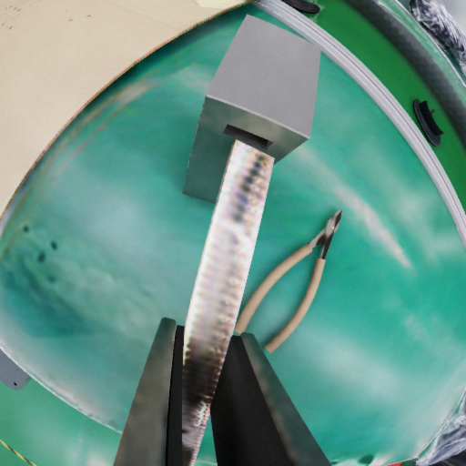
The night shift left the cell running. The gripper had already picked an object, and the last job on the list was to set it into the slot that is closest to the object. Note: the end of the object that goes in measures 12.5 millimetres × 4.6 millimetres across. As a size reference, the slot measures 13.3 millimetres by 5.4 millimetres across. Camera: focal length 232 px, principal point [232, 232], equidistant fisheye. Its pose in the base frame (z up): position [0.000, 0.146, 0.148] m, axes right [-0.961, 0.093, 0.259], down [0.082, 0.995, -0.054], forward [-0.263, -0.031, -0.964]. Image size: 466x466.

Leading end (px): [253, 149]
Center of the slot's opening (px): [247, 137]
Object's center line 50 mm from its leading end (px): [208, 321]
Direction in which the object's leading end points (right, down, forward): [0.25, -0.97, 0.05]
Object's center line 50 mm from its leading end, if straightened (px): [205, 325]
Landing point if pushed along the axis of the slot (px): [254, 145]
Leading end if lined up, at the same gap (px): [246, 141]

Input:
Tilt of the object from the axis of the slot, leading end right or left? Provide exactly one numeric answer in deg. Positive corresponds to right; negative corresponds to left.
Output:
-1

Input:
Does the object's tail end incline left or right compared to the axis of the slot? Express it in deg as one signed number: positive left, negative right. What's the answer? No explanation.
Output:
-1

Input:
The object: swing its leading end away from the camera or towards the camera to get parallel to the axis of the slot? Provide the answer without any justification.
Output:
Away

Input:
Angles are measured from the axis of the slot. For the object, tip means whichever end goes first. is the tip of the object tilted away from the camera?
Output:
no

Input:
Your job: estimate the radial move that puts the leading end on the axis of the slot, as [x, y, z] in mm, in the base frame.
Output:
[2.9, -1.1, 2.6]

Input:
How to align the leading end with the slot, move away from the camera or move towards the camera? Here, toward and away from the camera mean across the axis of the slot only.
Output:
Towards

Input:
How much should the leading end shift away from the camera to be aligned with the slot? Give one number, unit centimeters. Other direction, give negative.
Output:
-0.32

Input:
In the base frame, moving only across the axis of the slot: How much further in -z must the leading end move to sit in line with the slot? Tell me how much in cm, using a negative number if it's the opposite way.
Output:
-0.26

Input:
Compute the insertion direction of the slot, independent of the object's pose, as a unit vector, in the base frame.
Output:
[-0.36, -0.93, 0.00]

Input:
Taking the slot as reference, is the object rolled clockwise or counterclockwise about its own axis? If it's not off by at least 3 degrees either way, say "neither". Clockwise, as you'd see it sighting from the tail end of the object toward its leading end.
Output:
neither
